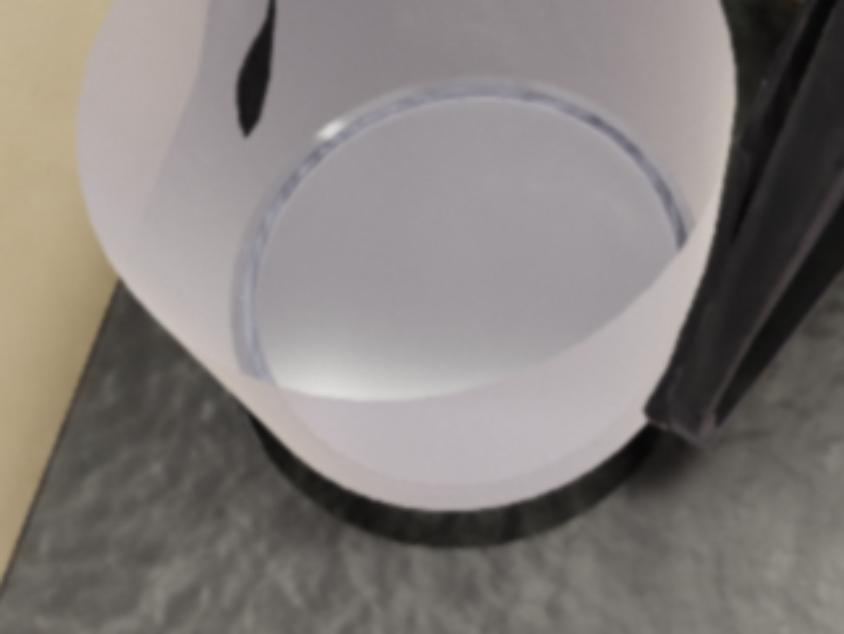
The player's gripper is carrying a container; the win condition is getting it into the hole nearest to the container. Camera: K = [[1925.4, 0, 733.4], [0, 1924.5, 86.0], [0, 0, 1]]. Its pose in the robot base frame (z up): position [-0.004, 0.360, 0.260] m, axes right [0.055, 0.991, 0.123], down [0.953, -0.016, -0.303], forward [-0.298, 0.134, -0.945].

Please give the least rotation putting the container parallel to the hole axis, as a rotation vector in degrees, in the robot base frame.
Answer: [-7, 12, 0]

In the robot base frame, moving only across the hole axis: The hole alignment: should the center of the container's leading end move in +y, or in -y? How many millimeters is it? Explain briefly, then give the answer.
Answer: Move right ≈ -0.6 mm, along [0.06, 1.00, 0.00]
Move down in the image ≈ 0.4 mm, along [1.00, -0.06, 0.00]
y: -0.6 × 1.0 + 0.4 × -0.06 = -0.6 mm
So: -y, 0.6 mm

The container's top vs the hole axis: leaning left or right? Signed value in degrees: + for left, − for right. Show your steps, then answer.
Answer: Lower end at (468, 285)
30 mm back along its center line: (431, 164)
If it were straight, that would be at (466, 223)
The difference has a component of 38.1 px left
At about 10.18 px/mm, that's 38.1 / 10.18 = 3.7 mm
Its top leans asin(3.7 / 30) = 7° that way, so its lower end points right
So: 7

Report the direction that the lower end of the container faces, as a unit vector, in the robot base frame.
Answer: [0.21, 0.11, -0.97]

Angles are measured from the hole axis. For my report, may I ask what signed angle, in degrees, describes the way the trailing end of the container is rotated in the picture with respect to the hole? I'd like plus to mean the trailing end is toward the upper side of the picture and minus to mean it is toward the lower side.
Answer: +12°
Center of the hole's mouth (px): (464, 306)
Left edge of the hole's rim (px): (221, 300)
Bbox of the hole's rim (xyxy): [222, 82, 698, 548]
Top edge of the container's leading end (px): (484, 81)
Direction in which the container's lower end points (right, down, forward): [0.00, 0.49, 0.87]

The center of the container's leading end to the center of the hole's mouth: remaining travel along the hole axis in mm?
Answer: Hard to tell from nearly end-on: about 0 to 15 mm. A side view would settle it.
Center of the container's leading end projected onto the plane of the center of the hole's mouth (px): (469, 302)
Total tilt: 14°
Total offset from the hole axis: 0.8 mm
